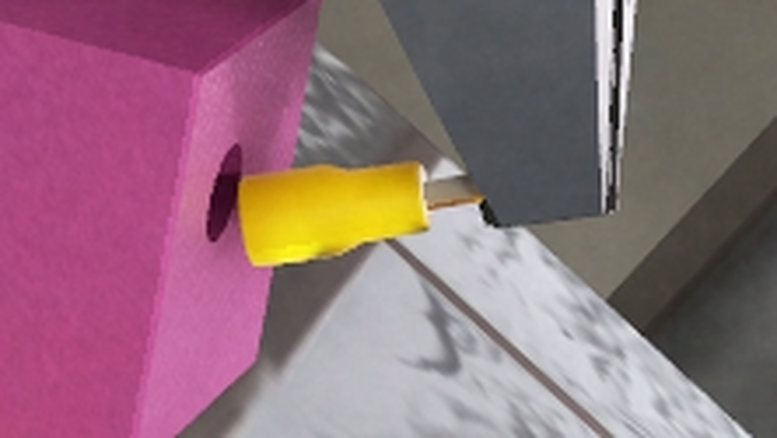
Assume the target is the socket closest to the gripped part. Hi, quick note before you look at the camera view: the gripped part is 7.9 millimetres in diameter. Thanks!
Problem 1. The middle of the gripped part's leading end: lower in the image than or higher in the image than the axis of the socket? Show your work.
Leading end at (248, 222), socket at (224, 193)
Gap along the axis ≈ 2.7 mm
Pushed straight in, it lands at (219, 214)
Its miss has a component of 21.7 px toward the bottom of the picture
Scale that way ≈ 11.47 px/mm
Offset = 21.7 / 11.47 = 1.9 mm
Final answer: Lower

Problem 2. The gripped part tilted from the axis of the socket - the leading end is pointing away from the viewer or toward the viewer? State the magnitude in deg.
Toward, 3°

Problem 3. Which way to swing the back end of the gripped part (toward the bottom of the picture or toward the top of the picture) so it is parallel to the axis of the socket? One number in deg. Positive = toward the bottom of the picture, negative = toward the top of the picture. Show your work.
Leading end at (248, 222)
20 mm back along its center line: (472, 189)
If it were straight, that would be at (465, 280)
The difference has a component of 90.3 px toward the top of the picture
At about 11.61 px/mm, that's 90.3 / 11.61 = 7.8 mm
Its back end leans asin(7.8 / 20) = 23° that way, so its leading end points toward the bottom of the picture
Final answer: 23

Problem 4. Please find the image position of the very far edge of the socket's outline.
(236, 196)

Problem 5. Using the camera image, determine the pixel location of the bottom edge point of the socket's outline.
(211, 243)

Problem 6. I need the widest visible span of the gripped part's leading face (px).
92 px

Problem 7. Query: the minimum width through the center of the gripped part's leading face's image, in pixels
16 px

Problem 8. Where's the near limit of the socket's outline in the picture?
(212, 189)

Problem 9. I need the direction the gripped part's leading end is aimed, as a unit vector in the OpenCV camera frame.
[-0.97, 0.16, 0.17]
